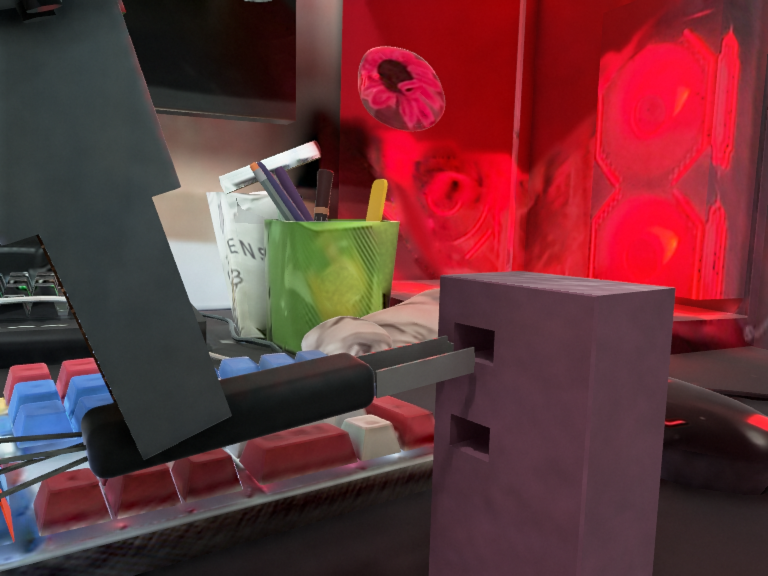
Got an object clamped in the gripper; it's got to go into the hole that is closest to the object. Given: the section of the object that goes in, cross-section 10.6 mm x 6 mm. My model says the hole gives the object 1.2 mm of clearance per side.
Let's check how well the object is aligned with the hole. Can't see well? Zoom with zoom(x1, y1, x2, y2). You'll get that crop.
zoom(320, 240, 550, 470)
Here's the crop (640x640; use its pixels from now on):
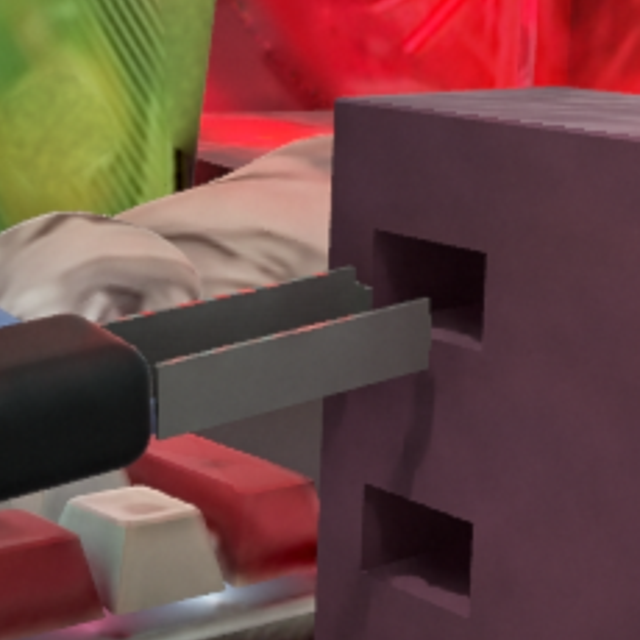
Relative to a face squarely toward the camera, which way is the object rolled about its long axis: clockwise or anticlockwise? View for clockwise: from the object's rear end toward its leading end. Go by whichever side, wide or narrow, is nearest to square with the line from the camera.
clockwise
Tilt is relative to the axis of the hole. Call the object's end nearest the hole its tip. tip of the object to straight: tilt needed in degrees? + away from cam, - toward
+9°
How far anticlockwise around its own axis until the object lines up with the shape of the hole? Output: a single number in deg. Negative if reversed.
5
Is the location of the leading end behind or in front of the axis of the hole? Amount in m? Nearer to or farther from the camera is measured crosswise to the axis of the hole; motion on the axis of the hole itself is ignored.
behind, 0.0022 m
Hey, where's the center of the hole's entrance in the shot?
[426, 288]
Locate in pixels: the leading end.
[393, 314]
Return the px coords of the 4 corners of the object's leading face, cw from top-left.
[356, 264], [434, 298], [432, 367], [355, 329]
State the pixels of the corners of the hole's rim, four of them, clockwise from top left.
[374, 228], [486, 252], [481, 351], [370, 321]
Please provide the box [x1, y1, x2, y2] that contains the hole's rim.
[370, 228, 486, 351]
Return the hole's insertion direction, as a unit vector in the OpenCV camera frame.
[0.78, -0.05, 0.62]
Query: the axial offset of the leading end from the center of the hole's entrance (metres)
0.0022 m
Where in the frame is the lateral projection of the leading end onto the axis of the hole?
[408, 291]
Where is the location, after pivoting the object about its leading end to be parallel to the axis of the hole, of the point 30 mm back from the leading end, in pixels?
[110, 361]
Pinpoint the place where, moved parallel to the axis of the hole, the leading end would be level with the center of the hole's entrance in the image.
[411, 311]
